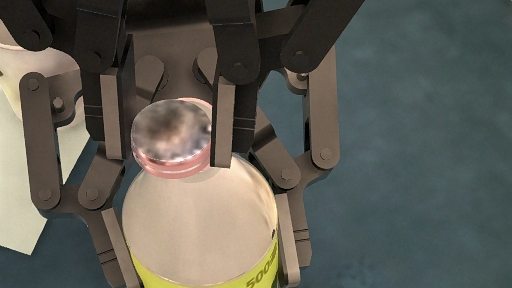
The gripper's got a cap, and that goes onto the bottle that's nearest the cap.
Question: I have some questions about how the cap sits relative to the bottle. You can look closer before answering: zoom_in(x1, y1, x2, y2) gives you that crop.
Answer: zoom_in(70, 78, 280, 288)
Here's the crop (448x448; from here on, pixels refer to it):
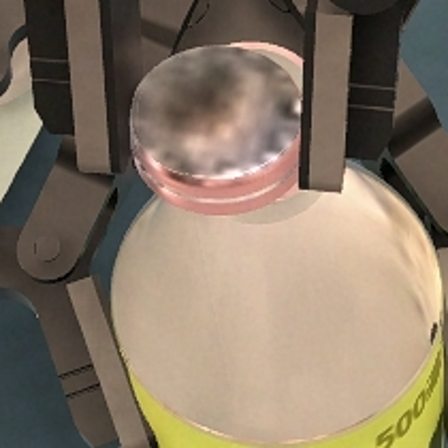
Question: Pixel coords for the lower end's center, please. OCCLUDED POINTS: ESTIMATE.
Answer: (221, 143)
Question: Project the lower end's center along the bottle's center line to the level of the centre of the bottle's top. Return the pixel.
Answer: (224, 178)
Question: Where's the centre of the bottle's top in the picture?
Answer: (249, 101)
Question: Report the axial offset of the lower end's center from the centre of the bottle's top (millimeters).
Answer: 10.6 mm
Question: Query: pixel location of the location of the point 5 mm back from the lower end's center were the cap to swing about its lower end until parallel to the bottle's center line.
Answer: (220, 125)
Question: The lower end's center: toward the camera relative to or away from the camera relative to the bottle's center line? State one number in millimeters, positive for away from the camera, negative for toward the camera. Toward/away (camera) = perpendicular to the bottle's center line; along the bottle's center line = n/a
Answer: -14.9
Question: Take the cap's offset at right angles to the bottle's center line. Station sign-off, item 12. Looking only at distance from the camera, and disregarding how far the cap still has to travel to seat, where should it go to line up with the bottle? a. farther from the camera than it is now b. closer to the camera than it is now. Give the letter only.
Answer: a
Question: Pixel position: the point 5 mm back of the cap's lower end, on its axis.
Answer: (220, 124)
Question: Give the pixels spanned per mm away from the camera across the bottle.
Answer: 5.0
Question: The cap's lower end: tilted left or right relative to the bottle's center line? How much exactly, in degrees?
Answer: Left, 0.9 degrees
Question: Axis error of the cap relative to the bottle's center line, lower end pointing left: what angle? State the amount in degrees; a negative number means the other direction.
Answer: +0.9
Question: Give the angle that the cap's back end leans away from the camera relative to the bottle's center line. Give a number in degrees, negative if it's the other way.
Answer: +3.9
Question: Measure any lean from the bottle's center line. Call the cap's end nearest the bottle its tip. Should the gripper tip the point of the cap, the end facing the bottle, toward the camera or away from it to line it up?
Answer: Away from it
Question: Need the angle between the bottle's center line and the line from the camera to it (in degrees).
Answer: 34.2 degrees
